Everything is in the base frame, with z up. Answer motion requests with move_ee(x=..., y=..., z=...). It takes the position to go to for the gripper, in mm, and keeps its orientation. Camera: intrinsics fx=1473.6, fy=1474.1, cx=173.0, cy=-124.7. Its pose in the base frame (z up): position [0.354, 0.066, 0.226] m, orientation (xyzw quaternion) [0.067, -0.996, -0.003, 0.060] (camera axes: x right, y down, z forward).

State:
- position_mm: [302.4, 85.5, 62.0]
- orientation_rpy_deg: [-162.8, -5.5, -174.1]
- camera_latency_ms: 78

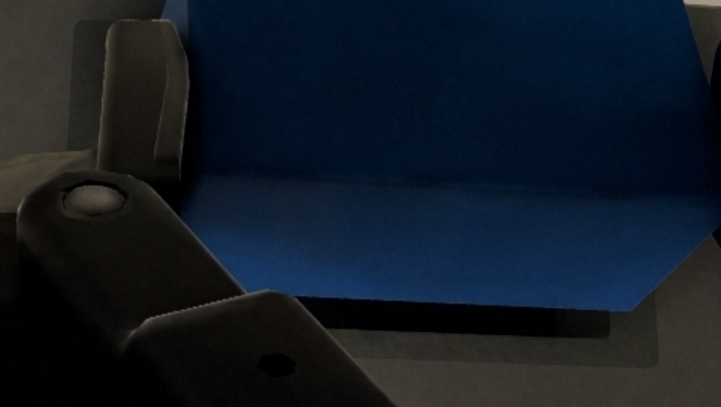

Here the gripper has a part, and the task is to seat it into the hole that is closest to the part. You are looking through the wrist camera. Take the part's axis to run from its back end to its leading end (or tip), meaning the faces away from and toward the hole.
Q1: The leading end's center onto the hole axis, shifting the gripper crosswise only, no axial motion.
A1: move_ee(x=302.5, y=85.0, z=61.8)
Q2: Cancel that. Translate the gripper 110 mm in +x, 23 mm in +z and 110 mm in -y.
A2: move_ee(x=412.4, y=-24.5, z=85.0)
